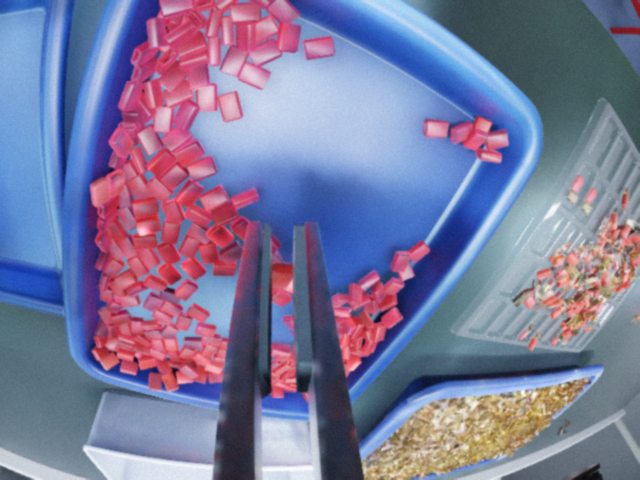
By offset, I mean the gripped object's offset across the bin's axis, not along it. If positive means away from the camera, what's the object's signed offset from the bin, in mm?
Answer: -21.9 mm
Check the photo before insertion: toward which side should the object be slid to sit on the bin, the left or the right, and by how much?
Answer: The left, 4.9 mm
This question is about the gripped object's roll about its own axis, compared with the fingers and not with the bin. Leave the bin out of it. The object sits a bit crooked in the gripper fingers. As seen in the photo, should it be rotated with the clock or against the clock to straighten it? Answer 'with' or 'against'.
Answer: against
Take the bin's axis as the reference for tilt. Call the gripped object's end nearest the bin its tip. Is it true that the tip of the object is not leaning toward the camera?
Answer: No
